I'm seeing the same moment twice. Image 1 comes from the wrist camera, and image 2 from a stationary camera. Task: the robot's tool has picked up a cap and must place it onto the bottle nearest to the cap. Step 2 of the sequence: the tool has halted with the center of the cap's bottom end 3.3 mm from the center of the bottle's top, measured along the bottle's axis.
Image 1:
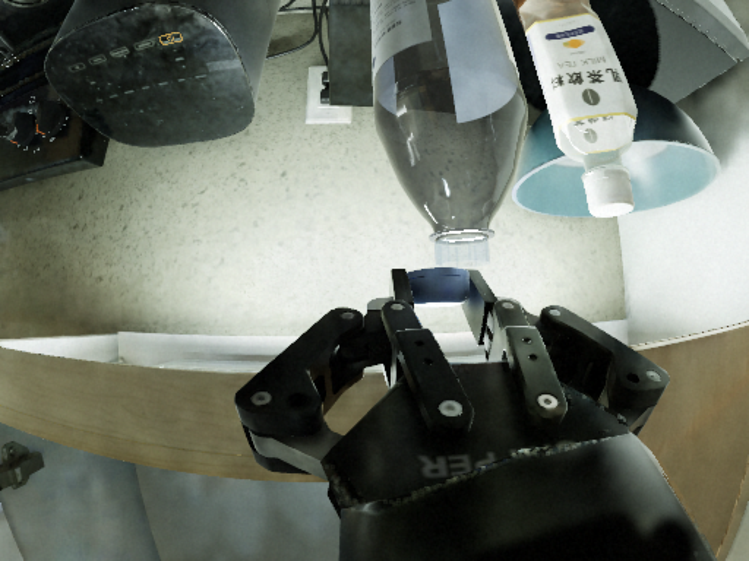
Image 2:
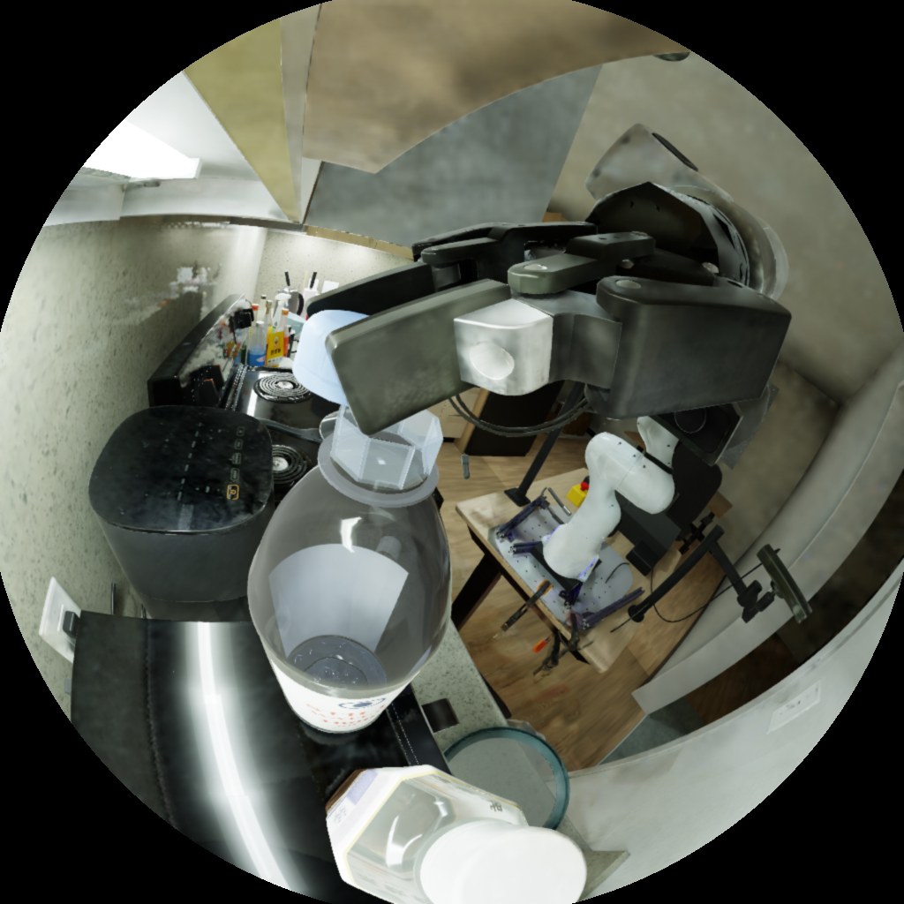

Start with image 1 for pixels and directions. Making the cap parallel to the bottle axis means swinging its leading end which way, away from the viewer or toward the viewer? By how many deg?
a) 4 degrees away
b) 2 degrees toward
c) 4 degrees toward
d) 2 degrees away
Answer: c

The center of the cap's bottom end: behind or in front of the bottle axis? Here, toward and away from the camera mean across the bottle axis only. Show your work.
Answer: Image 1: leading end at [436, 273], bottle at [463, 264]
Image 2: leading end at [353, 380], bottle at [391, 416]
Let g be the gap along the axis, d the offset away from image 1's camera, and s the offset to the right in image 1
s ≈ -13.3 mm
In image 1 it looks 3.7 mm out along the axis: 0.99 g + 0.13 d + 0.01 s = 3.7
In image 2 it looks -11.8 mm across the axis (right is positive): -0.75 d + 0.66 s = -11.8
Solving: g = 3.3 mm, d = 4.0 mm
So: behind

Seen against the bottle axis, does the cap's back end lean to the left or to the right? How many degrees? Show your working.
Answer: Leading end at [436, 273]
10 mm back along its center line: [437, 294]
If it were straight, that would be at [436, 294]
The difference has a component of 0.4 px to the right
At about 2.07 px/mm, that's 0.4 / 2.07 = 0.2 mm
Its back end leans asin(0.2 / 10) = 1° that way, so its leading end points to the left
So: right, 1 degree

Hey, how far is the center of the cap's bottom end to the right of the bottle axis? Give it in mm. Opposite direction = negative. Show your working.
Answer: Leading end at [436, 273], bottle at [463, 264]
Gap along the axis ≈ 3.3 mm
Pushed straight on, it lands at [435, 267]
Its miss has a component of 27.6 px to the left
Scale that way ≈ 2.08 px/mm
Offset = 27.6 / 2.08 = 13.3 mm
So: -13.3
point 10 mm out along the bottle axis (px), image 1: [464, 286]
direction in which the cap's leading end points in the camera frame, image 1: [-0.02, -0.99, 0.17]
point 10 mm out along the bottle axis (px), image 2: [402, 378]
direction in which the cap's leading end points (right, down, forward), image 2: [-0.39, 0.80, 0.45]
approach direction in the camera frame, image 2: [-0.33, 0.81, 0.49]
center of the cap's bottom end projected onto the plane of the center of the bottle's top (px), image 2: [351, 392]
